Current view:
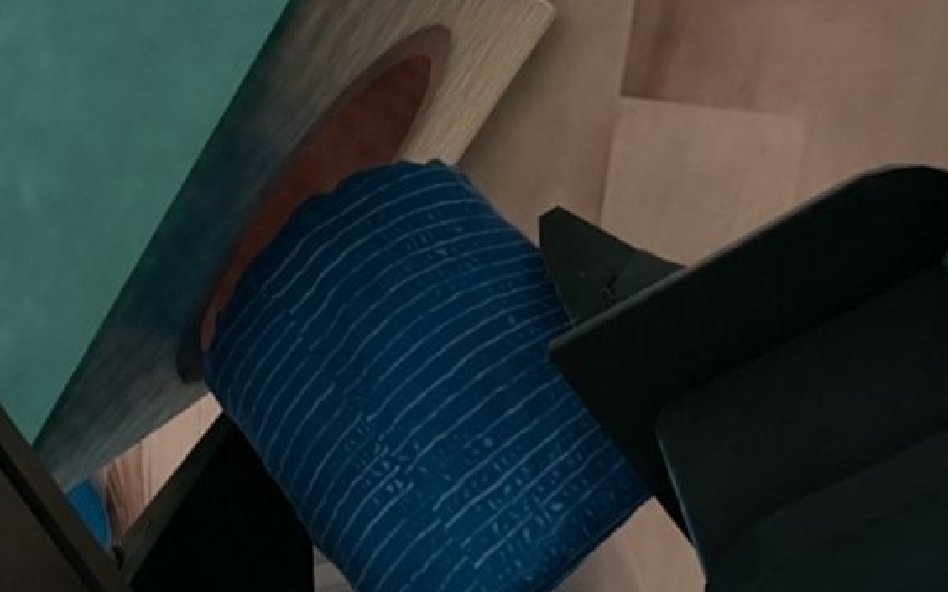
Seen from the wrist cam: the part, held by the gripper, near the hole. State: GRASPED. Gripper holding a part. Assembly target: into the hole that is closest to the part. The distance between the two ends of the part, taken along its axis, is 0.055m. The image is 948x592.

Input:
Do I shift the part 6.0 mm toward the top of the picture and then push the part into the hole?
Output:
Not yet. Swing the part's tail end 14° toward the top of the picture and 15° to the far side, pivoting on its leading end. Then make that move, and push it straight in.
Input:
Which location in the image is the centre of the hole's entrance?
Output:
(321, 208)
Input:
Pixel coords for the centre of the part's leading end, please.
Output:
(333, 266)
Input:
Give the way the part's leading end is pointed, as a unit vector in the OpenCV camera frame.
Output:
[-0.61, -0.72, 0.32]
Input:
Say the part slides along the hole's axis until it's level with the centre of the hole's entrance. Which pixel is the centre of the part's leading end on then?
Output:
(298, 240)
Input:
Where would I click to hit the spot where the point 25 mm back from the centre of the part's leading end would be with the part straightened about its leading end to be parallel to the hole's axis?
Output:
(468, 366)
